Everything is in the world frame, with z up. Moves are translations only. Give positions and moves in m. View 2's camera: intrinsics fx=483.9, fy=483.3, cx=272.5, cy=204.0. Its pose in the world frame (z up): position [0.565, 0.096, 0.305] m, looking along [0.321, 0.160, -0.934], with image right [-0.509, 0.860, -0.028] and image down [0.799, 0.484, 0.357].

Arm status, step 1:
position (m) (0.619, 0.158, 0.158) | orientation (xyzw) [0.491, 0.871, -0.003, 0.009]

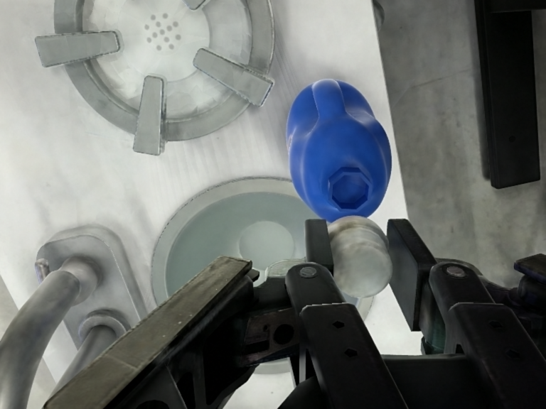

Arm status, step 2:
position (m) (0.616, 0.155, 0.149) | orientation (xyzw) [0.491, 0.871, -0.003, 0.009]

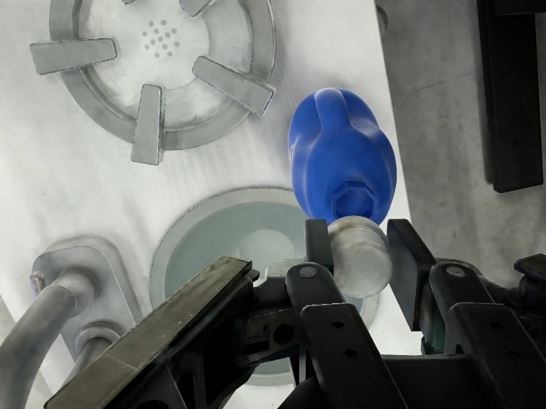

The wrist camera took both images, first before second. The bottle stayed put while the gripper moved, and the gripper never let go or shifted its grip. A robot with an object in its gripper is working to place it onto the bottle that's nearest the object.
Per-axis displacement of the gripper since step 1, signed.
(-0.003, -0.003, -0.009)
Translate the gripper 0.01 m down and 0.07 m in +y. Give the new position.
(0.616, 0.225, 0.139)
